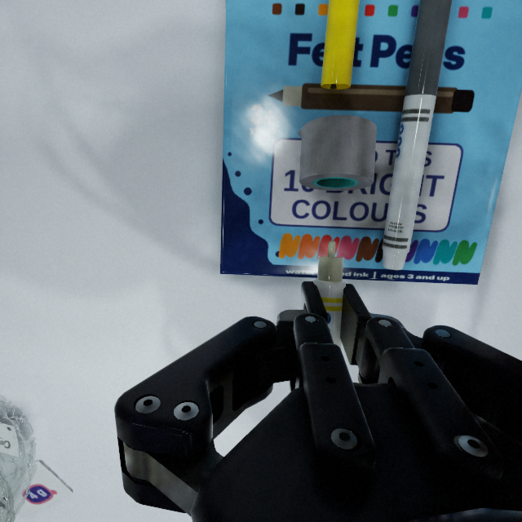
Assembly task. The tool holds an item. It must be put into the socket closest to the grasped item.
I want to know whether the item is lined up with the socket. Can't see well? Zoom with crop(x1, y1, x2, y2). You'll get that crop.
crop(230, 150, 460, 380)
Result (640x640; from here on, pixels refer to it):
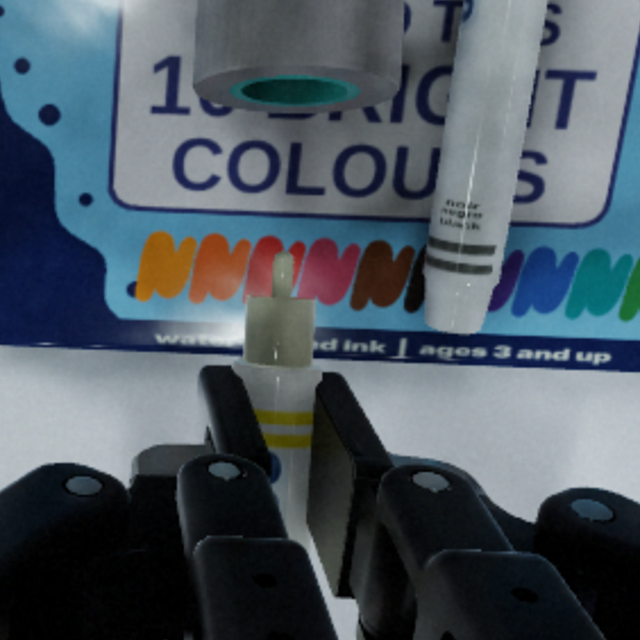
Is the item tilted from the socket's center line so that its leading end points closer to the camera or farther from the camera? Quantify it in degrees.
4° closer
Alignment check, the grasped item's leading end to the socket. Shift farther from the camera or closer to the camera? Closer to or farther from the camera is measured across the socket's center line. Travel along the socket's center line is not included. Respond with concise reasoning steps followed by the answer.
Leading end at (284, 250), socket at (293, 91)
Gap along the axis ≈ 27.6 mm
Pushed straight in, it lands at (293, 87)
Its miss has a component of 4.7 px closer to the camera
Scale that way ≈ 1.43 px/mm
Offset = 4.7 / 1.43 = 3.3 mm
Answer: farther
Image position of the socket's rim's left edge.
(240, 91)
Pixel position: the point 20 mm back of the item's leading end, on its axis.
(276, 369)
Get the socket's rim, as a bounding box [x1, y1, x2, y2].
[241, 78, 347, 103]
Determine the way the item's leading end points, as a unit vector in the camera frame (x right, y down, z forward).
[0.05, -1.00, -0.06]
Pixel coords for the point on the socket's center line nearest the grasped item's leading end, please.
(285, 252)
